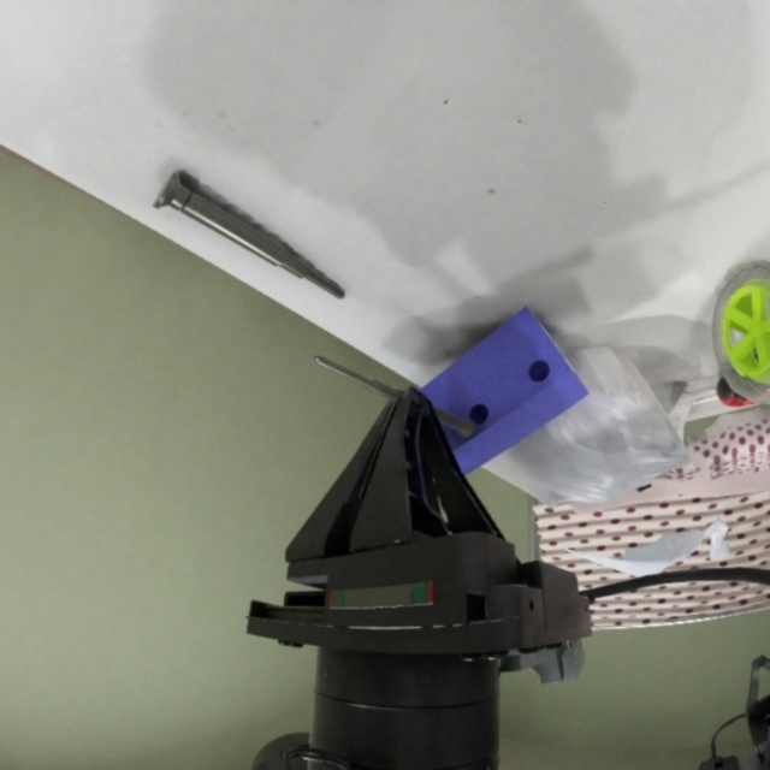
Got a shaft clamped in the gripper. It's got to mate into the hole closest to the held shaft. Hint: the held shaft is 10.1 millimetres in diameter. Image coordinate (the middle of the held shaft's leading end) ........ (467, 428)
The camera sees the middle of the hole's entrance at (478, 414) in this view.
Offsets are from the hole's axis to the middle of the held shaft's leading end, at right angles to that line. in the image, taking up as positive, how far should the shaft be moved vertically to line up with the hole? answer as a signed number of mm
+9.0 mm

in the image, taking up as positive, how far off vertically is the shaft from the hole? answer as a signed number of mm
-9.0 mm

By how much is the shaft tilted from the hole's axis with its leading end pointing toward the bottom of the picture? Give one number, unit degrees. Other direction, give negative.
1.0

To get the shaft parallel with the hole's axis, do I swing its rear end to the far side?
no

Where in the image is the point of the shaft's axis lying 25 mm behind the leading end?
(440, 415)

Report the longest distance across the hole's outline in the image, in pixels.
22

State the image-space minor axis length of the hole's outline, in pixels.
18

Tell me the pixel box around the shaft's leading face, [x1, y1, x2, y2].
[459, 419, 475, 437]

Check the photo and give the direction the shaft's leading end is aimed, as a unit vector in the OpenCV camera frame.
[0.67, 0.32, 0.67]

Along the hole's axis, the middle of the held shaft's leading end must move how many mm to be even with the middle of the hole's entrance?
1.3 mm

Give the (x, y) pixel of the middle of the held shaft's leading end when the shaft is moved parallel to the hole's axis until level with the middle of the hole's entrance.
(468, 428)

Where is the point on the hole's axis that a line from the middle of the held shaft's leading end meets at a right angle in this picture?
(477, 413)

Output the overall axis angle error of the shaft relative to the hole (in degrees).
1.9
